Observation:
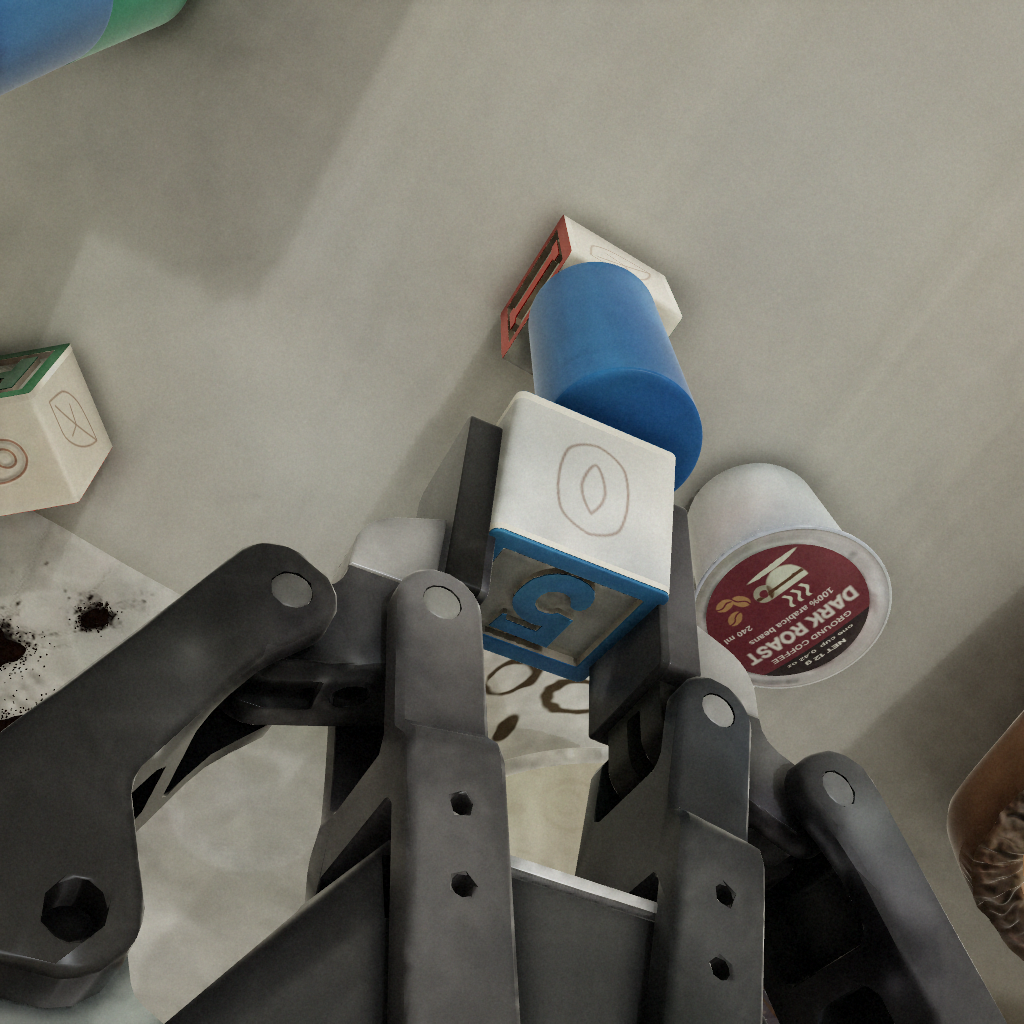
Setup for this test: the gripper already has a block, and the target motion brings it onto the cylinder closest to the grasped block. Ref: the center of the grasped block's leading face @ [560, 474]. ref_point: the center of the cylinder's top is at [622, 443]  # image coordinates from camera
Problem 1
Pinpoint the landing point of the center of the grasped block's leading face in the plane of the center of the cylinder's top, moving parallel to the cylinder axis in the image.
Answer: [557, 451]
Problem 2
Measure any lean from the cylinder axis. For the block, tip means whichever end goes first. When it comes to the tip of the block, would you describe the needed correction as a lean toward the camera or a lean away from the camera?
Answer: Away
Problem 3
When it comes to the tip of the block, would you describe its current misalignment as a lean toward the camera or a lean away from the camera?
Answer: Toward
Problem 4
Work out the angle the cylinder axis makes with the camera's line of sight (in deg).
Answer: 28.0
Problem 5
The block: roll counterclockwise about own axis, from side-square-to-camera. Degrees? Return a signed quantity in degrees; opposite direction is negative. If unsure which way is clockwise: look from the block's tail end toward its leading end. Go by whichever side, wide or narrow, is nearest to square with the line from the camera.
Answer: -20.9
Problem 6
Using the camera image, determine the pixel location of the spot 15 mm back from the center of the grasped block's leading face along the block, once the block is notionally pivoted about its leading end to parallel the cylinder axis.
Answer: [566, 519]
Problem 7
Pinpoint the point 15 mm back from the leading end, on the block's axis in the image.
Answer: [550, 542]
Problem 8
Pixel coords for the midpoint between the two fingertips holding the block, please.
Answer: [553, 499]
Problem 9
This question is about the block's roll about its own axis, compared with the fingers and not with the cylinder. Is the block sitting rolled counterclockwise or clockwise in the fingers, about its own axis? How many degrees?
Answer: 1.1 degrees counterclockwise
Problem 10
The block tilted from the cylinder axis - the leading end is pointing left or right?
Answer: right
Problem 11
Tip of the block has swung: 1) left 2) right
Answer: 2
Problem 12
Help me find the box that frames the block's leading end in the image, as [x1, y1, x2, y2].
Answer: [450, 387, 679, 549]
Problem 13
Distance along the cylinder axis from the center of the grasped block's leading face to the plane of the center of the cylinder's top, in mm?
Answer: 8.7 mm
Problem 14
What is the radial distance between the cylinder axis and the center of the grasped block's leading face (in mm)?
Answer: 11.6
